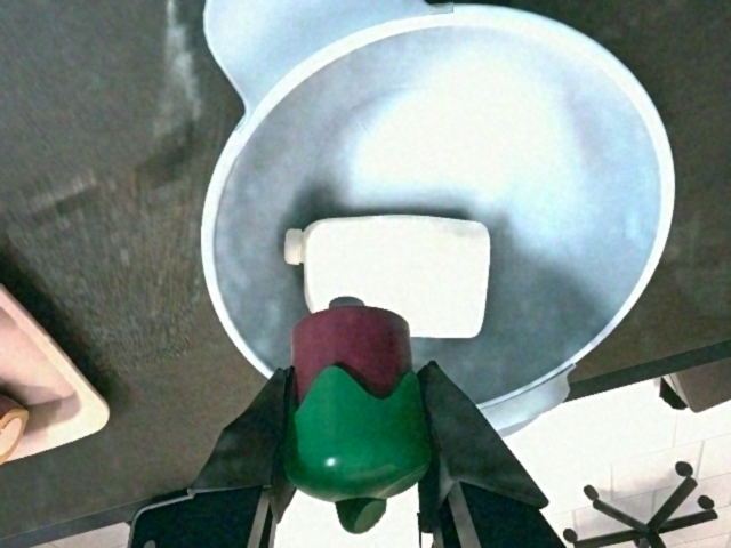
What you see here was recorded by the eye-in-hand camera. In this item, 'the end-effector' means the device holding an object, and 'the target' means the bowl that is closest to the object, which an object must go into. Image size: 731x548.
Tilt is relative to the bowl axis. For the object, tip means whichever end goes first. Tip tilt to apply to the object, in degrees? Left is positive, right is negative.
+5°
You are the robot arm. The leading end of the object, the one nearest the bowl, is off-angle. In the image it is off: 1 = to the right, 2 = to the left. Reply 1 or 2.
1
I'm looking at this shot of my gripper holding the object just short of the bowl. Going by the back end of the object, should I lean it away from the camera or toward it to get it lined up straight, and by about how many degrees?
Toward the camera, 23°
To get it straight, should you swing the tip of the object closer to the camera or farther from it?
farther
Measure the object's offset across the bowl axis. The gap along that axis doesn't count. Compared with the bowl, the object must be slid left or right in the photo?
Right
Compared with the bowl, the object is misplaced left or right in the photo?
Left
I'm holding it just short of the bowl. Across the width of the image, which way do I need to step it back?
To the right.
